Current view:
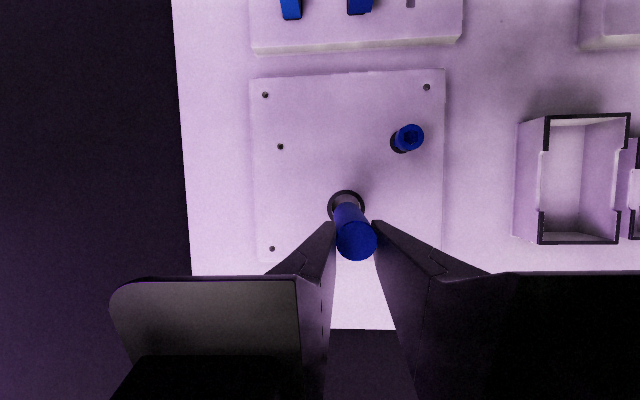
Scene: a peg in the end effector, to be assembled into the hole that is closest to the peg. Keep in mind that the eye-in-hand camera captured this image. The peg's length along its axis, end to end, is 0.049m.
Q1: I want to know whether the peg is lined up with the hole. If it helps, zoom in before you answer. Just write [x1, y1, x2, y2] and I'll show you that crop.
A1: [300, 170, 400, 270]
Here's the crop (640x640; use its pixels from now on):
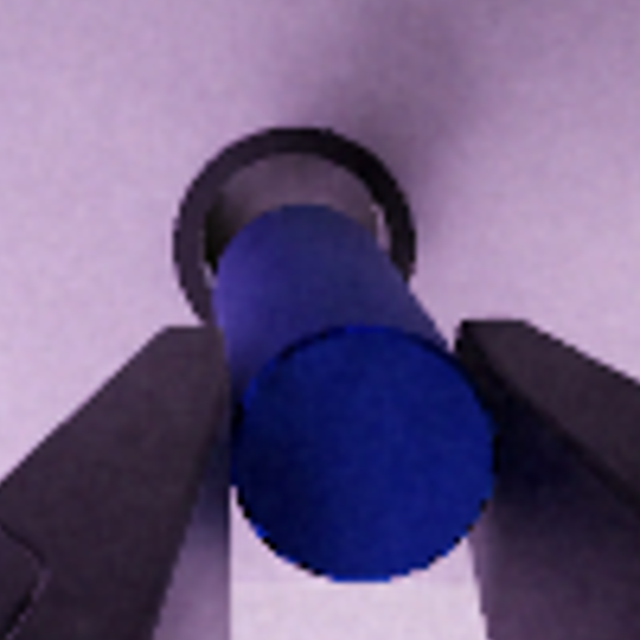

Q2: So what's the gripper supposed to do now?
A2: Swing the peg's rear end 2° up in the image, pivoting on its leading end. Shift the peg 0.8 mm left and 3.6 mm up in the image. Then slide it straight in.
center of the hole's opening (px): [293, 246]
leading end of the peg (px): [302, 290]
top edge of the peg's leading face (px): [304, 202]
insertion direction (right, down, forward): [0.07, -0.10, 0.99]
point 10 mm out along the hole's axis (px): [297, 262]
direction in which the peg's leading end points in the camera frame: [0.04, -0.14, 0.99]

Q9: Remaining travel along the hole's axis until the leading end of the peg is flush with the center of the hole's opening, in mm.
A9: Can't tell exactly from nearly end-on: about 0 to 11 mm. A look from the side would settle it.
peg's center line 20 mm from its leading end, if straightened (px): [312, 331]
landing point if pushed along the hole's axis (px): [301, 285]
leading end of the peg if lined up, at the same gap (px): [294, 250]
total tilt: 3°
